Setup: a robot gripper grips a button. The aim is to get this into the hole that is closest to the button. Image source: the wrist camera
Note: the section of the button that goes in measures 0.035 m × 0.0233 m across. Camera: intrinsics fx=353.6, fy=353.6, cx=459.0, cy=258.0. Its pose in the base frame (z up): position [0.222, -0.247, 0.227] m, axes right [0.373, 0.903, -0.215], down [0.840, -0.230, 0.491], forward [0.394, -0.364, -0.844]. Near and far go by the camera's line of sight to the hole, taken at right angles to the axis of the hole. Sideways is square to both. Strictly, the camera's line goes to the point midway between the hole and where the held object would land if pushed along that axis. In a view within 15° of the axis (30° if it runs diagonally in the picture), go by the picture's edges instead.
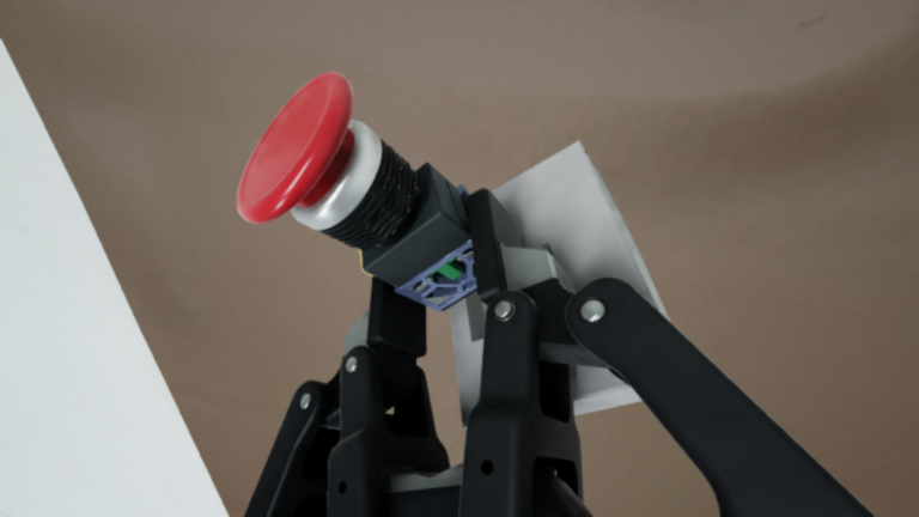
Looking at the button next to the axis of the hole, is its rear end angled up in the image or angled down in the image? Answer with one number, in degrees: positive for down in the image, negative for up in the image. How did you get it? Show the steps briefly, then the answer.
Leading end at (472, 266)
50 mm back along its center line: (372, 199)
If it were straight, that would be at (372, 200)
The difference has a component of 1.0 px up in the image
At about 3.57 px/mm, that's 1.0 / 3.57 = 0.3 mm
Its rear end leans asin(0.3 / 50) = 0° that way
Final answer: 0

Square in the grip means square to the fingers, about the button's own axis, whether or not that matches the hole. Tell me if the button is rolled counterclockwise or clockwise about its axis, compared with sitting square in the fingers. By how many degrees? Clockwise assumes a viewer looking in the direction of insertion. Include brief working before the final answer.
Across its leading end, its midline runs from (437, 289) to (510, 242)
Square in the fingers, that would run from (436, 283) to (512, 248)
So it's rolled about 9° counterclockwise
Final answer: 9° counterclockwise

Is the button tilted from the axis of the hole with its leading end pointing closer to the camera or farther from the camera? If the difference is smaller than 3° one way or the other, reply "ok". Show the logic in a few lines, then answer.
If it were straight, the button would be seen about 42° from end-on
It's seen about 43° from end-on
Its rear end leans 43 - 42 = 1° farther from the camera, so its leading end points closer to the camera
Final answer: ok

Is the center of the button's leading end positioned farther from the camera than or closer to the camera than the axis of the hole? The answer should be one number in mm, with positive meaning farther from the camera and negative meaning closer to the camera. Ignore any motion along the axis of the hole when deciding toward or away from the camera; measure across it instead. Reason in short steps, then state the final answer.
Leading end at (472, 266), hole at (509, 292)
Gap along the axis ≈ 1.4 mm
Pushed straight in, it lands at (474, 268)
Its miss has a component of 43.1 px farther from the camera
Scale that way ≈ 2.16 px/mm
Offset = 43.1 / 2.16 = 20.0 mm
Final answer: +20.0

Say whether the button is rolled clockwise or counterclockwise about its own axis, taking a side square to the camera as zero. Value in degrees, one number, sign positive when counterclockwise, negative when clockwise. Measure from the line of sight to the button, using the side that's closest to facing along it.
-30

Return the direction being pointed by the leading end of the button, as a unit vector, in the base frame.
[0.83, 0.18, -0.53]

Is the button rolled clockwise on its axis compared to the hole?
no

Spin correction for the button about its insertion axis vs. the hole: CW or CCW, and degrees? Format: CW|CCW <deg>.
CW 8

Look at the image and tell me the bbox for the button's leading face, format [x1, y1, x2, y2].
[432, 221, 520, 312]

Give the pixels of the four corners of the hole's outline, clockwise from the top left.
(463, 281), (548, 241), (569, 306), (471, 342)

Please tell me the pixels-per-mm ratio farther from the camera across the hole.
2.4

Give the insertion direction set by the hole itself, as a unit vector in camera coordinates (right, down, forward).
[0.59, 0.39, 0.71]

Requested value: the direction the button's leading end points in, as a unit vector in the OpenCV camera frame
[0.59, 0.39, 0.71]

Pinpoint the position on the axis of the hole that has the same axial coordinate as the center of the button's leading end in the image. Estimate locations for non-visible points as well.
(508, 291)
